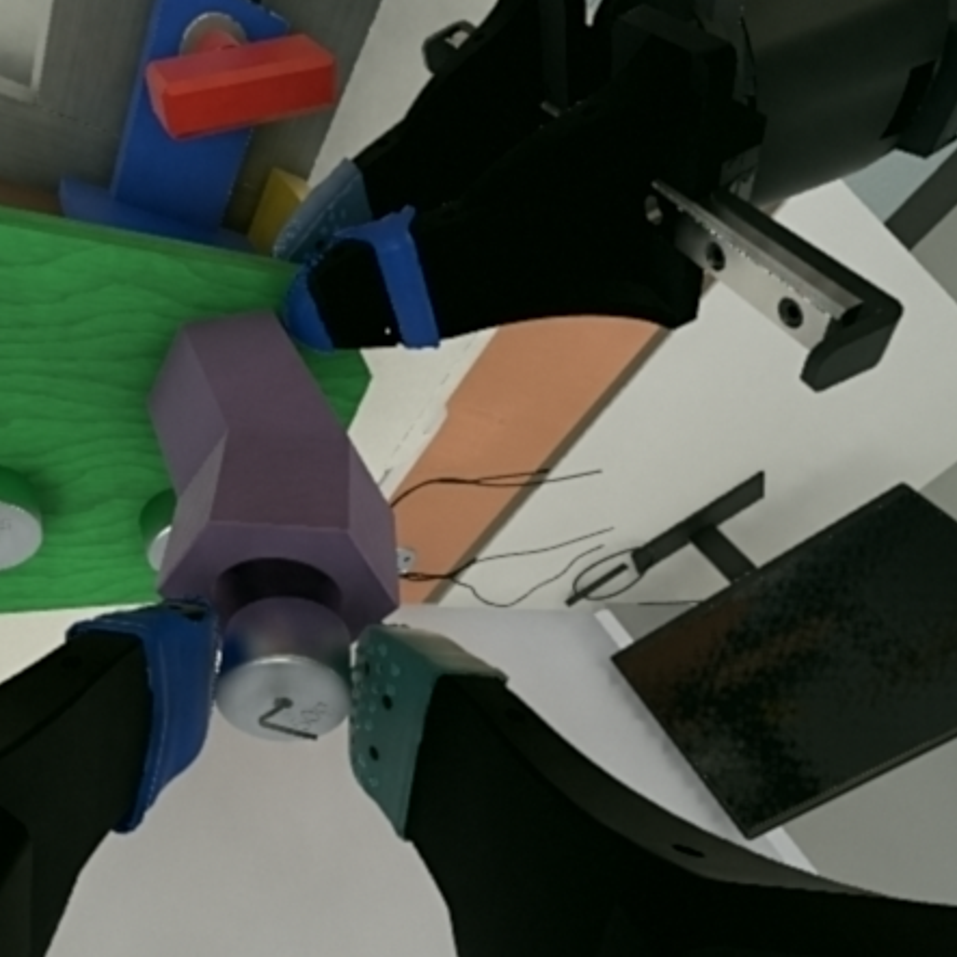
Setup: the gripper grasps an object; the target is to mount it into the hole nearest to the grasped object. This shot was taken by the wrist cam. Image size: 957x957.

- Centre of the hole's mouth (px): (277, 600)
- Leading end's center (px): (287, 640)
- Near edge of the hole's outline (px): (280, 557)
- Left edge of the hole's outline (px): (211, 595)
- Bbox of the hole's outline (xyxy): [211, 557, 343, 638]
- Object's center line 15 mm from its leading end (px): (282, 704)
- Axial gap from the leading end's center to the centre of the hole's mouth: 0.0046 m
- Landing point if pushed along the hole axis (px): (289, 621)
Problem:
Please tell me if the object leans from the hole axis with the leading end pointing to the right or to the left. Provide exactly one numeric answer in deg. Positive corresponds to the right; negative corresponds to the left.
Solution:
0
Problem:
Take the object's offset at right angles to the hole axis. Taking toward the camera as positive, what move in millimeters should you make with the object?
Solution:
6.3 mm
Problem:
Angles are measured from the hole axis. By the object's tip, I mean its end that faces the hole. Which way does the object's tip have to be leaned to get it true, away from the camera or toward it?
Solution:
Toward
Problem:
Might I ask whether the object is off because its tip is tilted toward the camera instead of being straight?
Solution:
No
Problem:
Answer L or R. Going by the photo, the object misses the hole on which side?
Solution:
R
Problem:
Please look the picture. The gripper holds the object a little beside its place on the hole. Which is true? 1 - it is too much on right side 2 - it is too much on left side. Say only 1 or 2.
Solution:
1
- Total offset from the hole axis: 0.0068 m
